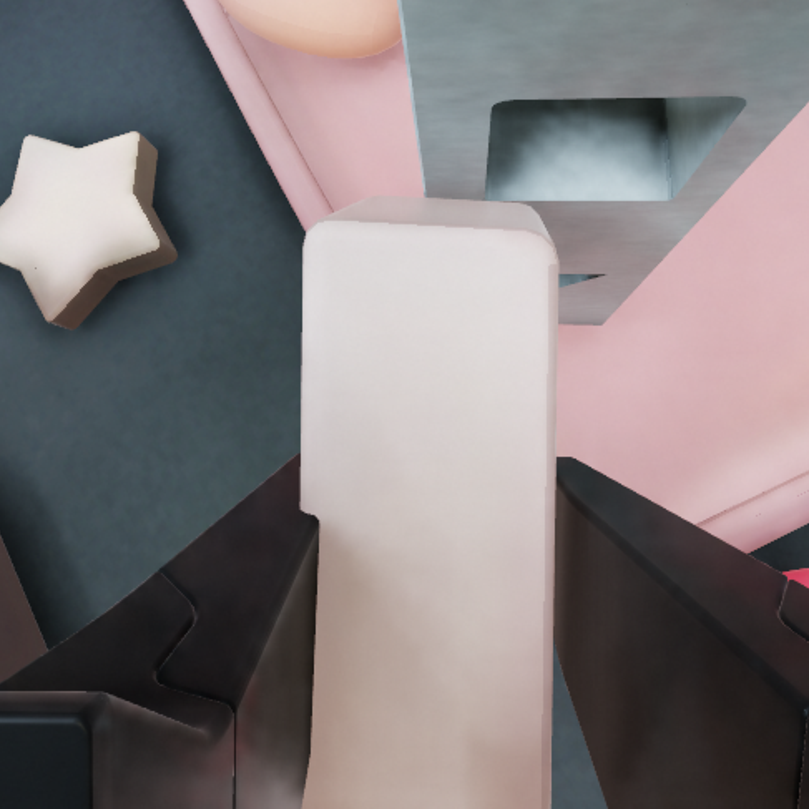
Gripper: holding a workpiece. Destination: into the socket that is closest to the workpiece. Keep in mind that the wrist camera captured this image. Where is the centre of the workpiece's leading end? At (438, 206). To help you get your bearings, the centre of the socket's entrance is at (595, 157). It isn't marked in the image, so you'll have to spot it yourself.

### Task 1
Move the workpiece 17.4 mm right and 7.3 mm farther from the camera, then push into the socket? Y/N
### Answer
No. Swing the workpiece's back end 3 degrees right and 22 degrees closer to the camera, pivoting on its leading end. Twist it 2 degrees clockwise, as seen from its back end. Then make that move, and slide it straight in.
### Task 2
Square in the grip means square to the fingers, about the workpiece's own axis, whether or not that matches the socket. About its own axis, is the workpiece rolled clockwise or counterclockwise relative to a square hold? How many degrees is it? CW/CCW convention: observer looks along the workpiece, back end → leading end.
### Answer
counterclockwise, 10 degrees
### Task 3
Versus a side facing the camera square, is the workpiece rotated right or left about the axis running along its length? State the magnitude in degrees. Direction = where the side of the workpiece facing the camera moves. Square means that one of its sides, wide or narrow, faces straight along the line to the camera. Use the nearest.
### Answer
left, 4 degrees
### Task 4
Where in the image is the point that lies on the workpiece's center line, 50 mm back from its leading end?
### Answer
(427, 664)
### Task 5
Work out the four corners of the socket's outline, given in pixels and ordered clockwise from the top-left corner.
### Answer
(492, 98), (752, 96), (672, 201), (484, 200)
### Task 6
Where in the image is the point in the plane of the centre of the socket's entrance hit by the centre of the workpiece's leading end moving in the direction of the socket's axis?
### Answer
(439, 138)
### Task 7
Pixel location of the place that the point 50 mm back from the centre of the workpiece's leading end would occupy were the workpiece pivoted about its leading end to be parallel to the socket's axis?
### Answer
(433, 752)
